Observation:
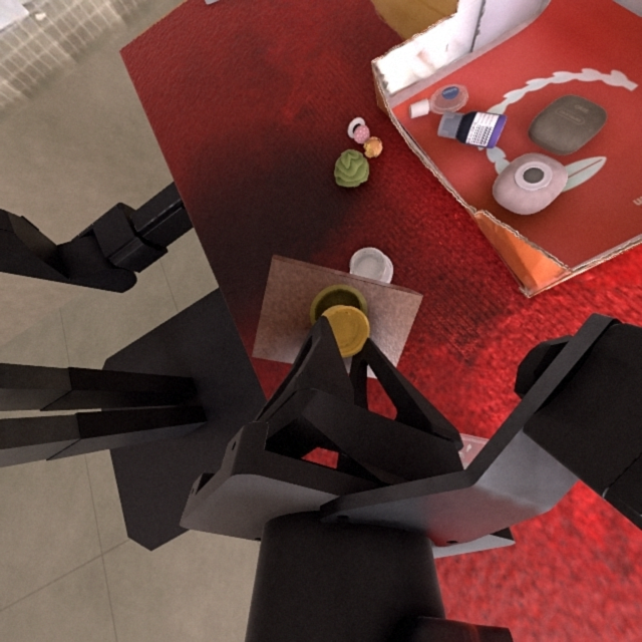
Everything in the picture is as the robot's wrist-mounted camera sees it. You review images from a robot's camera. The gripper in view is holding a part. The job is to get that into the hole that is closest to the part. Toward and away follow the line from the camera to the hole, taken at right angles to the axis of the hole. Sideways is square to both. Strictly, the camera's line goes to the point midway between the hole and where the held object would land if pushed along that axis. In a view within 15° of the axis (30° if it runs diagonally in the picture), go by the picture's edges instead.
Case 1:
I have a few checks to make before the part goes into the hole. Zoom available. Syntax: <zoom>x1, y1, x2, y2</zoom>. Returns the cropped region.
<zoom>280, 270, 390, 380</zoom>
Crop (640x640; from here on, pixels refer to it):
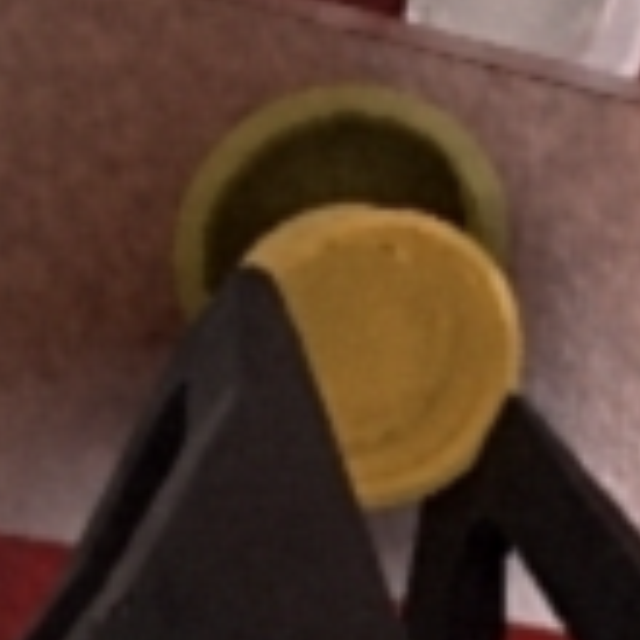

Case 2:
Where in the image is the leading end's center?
(341, 335)

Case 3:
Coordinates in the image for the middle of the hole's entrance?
(343, 252)

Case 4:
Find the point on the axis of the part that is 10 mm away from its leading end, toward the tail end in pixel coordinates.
(370, 355)

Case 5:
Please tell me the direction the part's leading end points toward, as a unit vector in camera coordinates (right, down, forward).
[-0.25, -0.19, 0.95]

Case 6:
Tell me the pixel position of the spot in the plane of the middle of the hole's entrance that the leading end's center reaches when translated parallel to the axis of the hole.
(332, 320)

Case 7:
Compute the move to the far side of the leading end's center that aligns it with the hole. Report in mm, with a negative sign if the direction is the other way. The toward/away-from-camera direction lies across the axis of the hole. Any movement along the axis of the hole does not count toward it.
-6.5

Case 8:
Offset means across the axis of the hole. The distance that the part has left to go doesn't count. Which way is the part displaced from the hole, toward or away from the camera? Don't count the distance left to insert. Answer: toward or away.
away

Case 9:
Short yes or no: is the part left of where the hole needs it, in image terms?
Yes

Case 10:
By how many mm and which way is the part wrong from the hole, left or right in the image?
5.0 mm left

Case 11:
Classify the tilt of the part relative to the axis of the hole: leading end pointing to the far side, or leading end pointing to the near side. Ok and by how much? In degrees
Far side, 3 degrees
